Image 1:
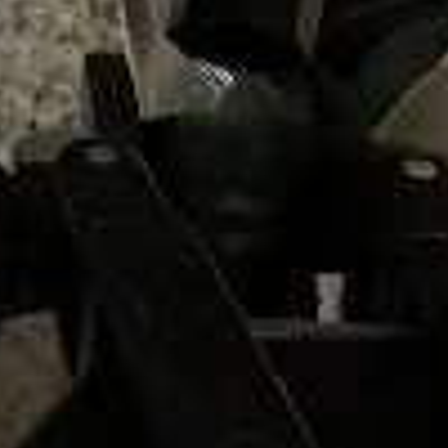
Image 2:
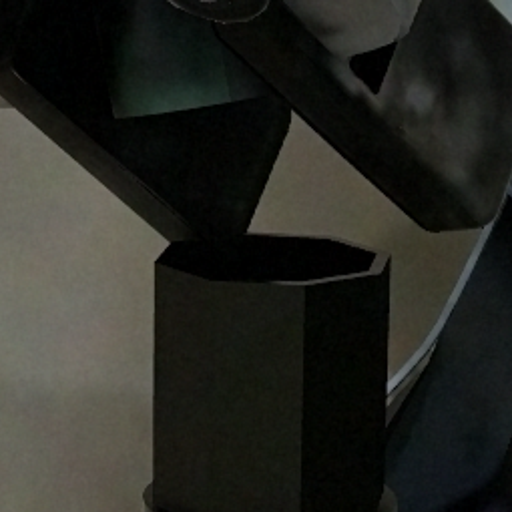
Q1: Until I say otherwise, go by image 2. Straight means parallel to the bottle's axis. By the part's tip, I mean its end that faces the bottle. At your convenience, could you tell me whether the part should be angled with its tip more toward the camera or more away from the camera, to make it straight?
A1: Away
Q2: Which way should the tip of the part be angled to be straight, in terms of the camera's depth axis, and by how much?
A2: Away from the camera, 7°
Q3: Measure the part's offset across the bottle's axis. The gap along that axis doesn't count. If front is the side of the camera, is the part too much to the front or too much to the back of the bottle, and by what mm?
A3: Too much to the front, 3.0 mm.
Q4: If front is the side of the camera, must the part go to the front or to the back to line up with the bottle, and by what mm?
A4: To the back, 3.0 mm.
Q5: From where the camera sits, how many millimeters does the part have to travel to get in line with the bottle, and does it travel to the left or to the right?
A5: 1.6 mm, to the right
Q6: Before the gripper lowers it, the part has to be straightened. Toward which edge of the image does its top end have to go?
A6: Right
